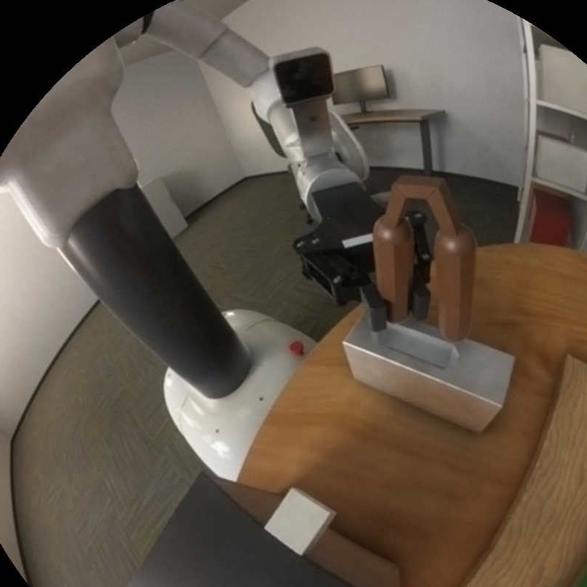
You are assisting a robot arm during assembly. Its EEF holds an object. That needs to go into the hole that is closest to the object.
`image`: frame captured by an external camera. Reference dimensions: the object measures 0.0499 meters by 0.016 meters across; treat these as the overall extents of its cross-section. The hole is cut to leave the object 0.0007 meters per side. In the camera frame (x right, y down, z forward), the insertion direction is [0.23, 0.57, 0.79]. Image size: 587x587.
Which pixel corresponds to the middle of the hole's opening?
(413, 343)

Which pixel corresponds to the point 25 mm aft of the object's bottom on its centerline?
(424, 294)

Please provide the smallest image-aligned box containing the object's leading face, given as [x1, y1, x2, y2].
[388, 313, 461, 343]

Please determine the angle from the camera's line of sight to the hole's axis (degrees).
36.1

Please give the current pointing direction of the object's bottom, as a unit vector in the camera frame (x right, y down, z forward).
[0.26, 0.55, 0.79]

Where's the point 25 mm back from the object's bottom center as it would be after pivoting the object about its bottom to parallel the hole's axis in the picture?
(426, 293)

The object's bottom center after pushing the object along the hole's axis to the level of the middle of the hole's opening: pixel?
(423, 334)

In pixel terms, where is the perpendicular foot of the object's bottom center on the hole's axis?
(414, 336)

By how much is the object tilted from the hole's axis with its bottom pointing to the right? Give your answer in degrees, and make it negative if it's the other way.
1.6

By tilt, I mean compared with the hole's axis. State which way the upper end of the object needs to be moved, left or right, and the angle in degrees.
Right, 1.6 degrees

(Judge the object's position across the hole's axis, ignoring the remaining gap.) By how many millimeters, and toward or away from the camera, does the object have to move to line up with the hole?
6 mm toward the camera.

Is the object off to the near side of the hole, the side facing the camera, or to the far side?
far

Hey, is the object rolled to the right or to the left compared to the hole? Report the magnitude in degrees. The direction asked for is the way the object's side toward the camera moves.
1.8° right

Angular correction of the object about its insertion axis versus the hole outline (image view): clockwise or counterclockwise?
clockwise

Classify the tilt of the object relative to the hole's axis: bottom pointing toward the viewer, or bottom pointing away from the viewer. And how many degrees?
1.4° away

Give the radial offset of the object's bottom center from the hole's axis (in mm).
8
